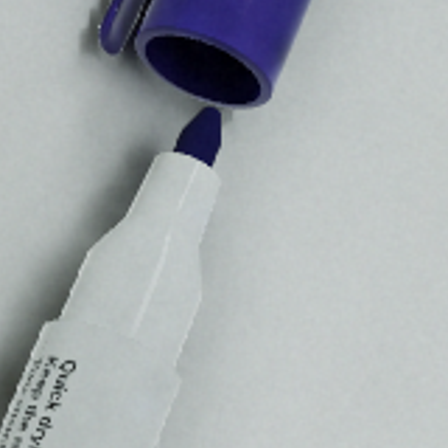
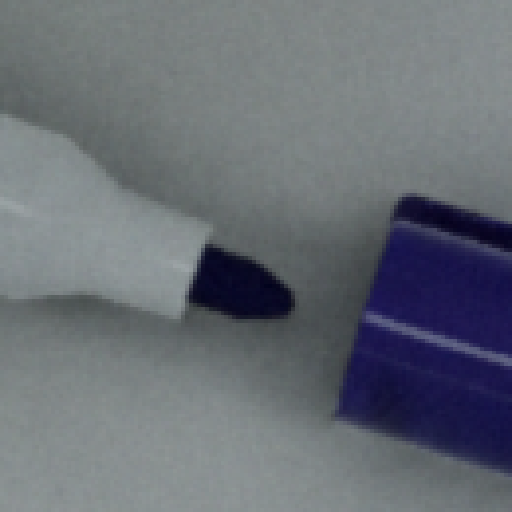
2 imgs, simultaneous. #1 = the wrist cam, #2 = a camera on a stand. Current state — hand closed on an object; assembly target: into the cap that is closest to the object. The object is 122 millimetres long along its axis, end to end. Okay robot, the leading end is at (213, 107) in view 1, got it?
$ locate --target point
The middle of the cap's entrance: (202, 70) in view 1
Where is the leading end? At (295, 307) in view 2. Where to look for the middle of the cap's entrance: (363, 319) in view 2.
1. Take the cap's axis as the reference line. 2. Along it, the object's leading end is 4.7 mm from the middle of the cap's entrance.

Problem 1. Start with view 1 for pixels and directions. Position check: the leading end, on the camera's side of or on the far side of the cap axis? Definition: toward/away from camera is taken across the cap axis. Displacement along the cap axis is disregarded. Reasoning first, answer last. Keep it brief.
View 1: leading end at (213, 107), cap at (202, 70)
View 2: leading end at (295, 307), cap at (363, 319)
Let g be the gap along the axis, d the offset away from view 1's camera, and s the offset to the right in view 1
s ≈ 2.6 mm
In view 1 it looks 2.8 mm out along the axis: 0.92 g + 0.39 d = 2.8
In view 2 it looks 0.6 mm across the axis (down is positive): 0.45 d + 0.89 s = 0.6
Solving: g = 4.7 mm, d = -3.8 mm
Answer: camera's side
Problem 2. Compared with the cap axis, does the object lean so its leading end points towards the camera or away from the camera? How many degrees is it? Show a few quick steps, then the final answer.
Leading end at (213, 107)
30 mm back along its center line: (105, 369)
If it were straight, that would be at (100, 374)
The difference has a component of 5.6 px towards the camera
At about 2.16 px/mm, that's 5.6 / 2.16 = 2.6 mm
Its rear end leans asin(2.6 / 30) = 5° that way, so its leading end points away from the camera
Answer: 5 degrees away
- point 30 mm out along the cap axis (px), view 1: (91, 330)
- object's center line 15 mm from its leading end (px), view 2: (98, 238)
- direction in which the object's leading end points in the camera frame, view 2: [0.94, 0.32, -0.12]
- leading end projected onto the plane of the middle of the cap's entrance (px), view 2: (358, 327)
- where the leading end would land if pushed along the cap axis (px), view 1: (231, 66)
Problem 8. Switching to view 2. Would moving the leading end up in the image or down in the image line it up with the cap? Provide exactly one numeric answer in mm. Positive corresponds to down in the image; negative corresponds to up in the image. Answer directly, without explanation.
-0.6
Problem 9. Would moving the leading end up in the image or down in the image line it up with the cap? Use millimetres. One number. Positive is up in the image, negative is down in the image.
0.6
